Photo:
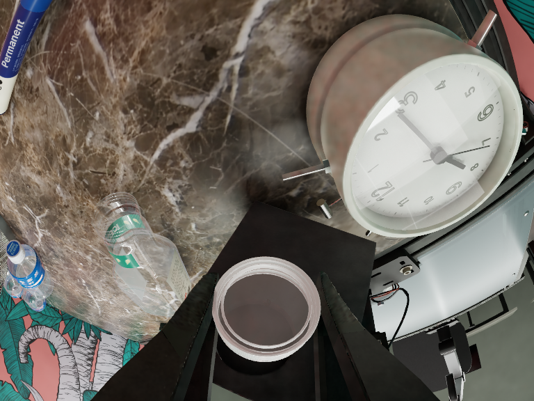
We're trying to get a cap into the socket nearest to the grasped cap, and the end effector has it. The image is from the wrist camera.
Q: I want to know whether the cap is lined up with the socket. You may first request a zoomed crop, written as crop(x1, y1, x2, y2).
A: crop(170, 221, 350, 401)
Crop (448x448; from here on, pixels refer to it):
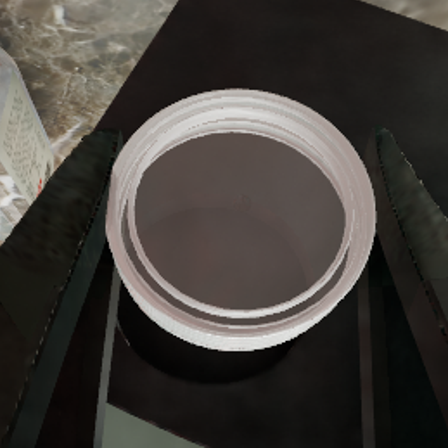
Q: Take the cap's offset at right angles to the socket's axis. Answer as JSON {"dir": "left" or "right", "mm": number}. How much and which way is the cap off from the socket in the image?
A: {"dir": "right", "mm": 3.6}
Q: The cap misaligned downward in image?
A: No
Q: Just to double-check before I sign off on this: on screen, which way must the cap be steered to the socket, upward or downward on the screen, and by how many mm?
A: Downward, 3.0 mm
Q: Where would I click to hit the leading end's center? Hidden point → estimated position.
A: [235, 233]
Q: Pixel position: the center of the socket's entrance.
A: [211, 285]
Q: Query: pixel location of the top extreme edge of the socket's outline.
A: [213, 192]
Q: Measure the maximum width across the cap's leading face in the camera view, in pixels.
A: 242 px
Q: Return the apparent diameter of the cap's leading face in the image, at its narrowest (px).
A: 222 px
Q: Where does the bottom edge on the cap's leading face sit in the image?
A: [235, 351]
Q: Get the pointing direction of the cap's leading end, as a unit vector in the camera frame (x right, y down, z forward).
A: [-0.07, 0.69, 0.72]
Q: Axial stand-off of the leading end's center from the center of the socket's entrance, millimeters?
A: Unclear when looking along the axis: roughly 25 to 39 mm. A side view would help.
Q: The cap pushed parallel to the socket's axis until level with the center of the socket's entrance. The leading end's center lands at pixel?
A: [229, 272]
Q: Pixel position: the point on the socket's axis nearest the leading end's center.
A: [213, 249]
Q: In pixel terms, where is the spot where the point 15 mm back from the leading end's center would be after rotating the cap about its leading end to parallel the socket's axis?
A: [240, 202]
